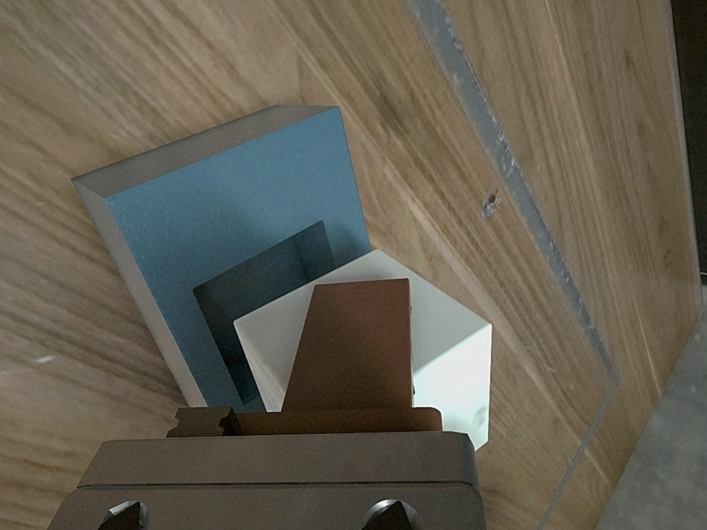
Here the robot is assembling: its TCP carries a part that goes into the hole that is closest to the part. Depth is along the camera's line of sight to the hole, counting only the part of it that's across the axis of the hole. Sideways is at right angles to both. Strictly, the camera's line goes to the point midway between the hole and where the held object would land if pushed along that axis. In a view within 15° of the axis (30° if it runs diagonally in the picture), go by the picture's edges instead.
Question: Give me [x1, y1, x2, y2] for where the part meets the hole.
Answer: [130, 170, 460, 500]
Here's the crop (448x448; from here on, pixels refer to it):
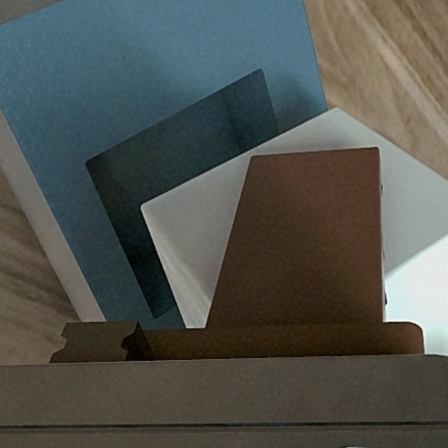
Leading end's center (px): (263, 230)
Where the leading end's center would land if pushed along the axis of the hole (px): (202, 193)
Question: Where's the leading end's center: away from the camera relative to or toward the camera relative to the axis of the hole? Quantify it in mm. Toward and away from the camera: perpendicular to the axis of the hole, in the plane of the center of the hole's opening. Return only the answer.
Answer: Toward, 1.9 mm
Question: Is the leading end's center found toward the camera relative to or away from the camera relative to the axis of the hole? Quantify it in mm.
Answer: Toward, 1.9 mm
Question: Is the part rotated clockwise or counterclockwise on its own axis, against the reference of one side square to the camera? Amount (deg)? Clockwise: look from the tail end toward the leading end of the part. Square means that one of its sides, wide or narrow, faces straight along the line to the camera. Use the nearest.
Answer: Clockwise, 22 degrees
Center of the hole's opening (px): (208, 193)
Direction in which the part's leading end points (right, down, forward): [-0.55, -0.42, 0.72]
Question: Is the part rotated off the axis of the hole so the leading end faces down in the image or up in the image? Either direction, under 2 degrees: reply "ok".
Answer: Up
